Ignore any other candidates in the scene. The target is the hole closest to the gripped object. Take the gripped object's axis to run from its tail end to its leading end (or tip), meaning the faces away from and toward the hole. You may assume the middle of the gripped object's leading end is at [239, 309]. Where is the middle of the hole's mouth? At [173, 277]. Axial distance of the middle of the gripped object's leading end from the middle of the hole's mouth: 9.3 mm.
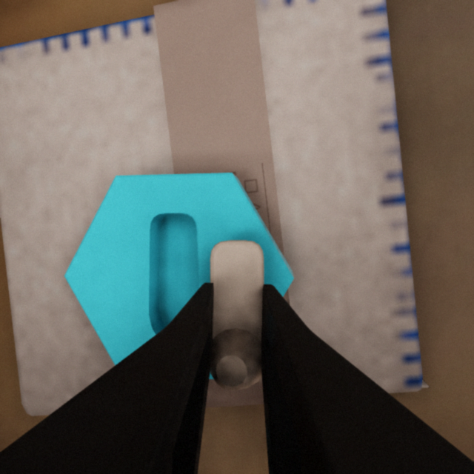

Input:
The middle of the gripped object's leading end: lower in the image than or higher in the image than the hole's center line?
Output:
Lower

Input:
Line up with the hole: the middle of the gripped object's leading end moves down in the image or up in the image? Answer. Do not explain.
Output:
Up

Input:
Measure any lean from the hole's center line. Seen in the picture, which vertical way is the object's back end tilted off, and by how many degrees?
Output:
Up, 2.6°

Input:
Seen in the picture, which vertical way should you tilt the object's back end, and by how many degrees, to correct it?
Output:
Down, 2.6°

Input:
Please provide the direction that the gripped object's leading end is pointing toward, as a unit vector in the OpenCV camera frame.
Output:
[0.12, 0.00, 0.99]

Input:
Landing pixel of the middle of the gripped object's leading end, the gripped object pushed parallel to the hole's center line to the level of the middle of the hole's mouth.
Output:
[242, 303]

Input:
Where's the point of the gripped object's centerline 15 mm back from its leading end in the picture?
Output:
[233, 319]

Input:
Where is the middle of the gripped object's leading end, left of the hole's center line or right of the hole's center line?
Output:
Right

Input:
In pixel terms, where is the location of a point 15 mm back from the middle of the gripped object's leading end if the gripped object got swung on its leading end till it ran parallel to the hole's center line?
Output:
[233, 321]
